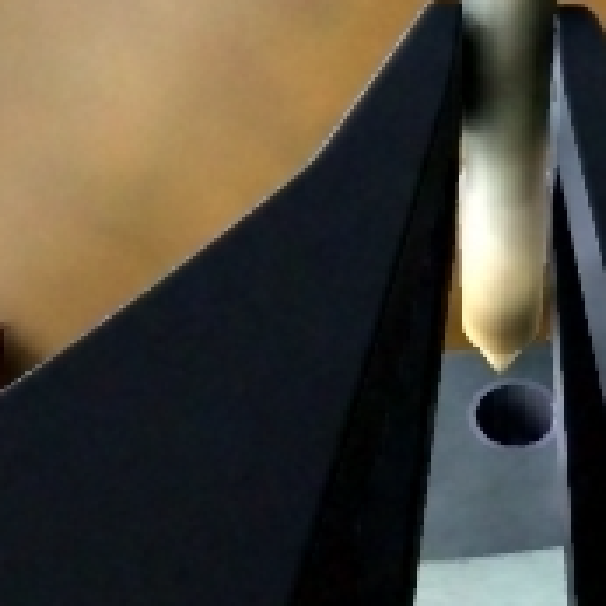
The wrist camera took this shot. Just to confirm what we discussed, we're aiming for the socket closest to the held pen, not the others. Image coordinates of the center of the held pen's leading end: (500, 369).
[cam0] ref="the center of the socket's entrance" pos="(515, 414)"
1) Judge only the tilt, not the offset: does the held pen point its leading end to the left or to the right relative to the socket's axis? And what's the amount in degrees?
Left, 1 deg
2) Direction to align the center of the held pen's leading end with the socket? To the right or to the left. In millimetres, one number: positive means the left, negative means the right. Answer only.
-2
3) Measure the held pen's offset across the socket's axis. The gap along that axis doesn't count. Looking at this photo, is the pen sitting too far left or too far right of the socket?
It's sitting too far left.
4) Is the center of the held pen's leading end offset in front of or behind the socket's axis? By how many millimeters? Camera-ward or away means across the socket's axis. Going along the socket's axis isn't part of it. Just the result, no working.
Behind, 6 mm
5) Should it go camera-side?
Yes.
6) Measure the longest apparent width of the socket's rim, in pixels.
80 px
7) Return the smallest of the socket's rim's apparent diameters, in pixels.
61 px
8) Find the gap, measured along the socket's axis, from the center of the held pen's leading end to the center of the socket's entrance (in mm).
3 mm
